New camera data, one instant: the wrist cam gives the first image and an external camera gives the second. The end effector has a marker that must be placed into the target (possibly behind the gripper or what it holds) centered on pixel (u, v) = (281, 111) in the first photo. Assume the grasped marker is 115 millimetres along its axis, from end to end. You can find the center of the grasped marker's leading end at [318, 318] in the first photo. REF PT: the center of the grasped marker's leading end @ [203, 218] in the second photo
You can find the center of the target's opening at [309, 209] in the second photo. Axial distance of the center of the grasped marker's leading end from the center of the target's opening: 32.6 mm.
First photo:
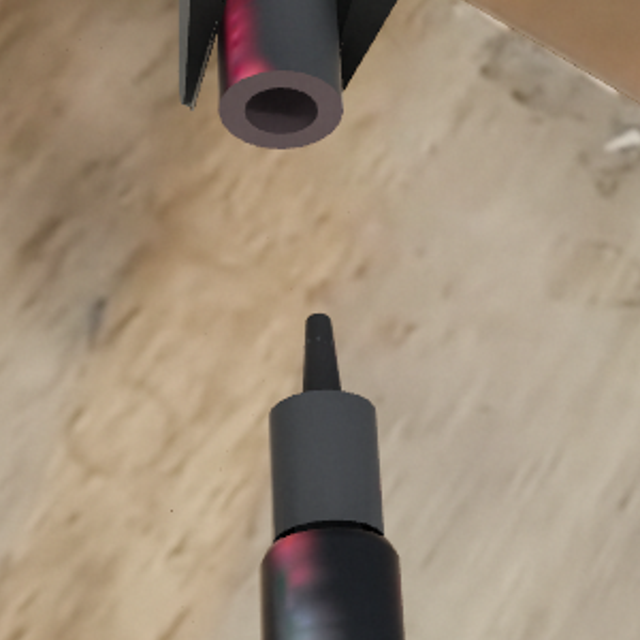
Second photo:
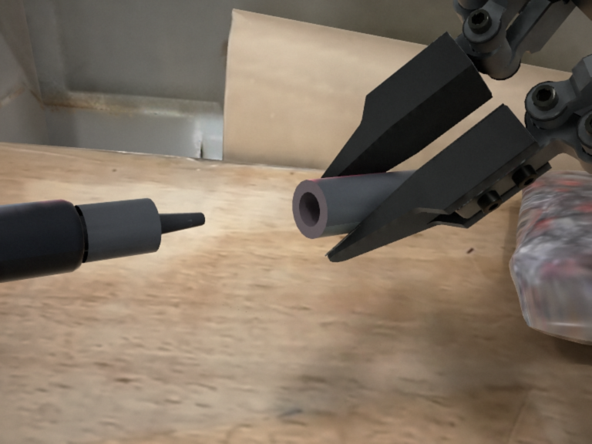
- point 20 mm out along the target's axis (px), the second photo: [242, 217]
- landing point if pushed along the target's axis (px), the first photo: [305, 92]
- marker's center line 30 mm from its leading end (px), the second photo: [65, 235]
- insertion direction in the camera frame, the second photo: [0.82, -0.11, 0.57]
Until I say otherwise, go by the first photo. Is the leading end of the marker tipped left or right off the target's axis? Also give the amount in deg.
0°
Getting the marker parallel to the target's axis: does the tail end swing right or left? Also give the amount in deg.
0°
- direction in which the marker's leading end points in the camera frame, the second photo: [0.82, -0.12, 0.56]
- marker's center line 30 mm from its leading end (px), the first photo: [329, 566]
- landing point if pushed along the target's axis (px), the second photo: [319, 204]
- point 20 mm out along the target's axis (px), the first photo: [287, 244]
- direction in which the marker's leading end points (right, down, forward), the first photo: [-0.11, -0.87, 0.48]
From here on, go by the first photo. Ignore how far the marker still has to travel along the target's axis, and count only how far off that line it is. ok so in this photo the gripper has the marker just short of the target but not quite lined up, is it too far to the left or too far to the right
too far to the right
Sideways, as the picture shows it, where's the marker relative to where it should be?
Too far right
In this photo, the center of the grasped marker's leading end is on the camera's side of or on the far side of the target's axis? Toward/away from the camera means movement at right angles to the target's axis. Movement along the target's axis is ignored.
camera's side
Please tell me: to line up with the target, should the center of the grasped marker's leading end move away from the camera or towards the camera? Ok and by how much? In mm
away, 3.4 mm
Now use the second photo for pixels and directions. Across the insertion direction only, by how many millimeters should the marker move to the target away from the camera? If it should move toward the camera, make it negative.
+4.5 mm
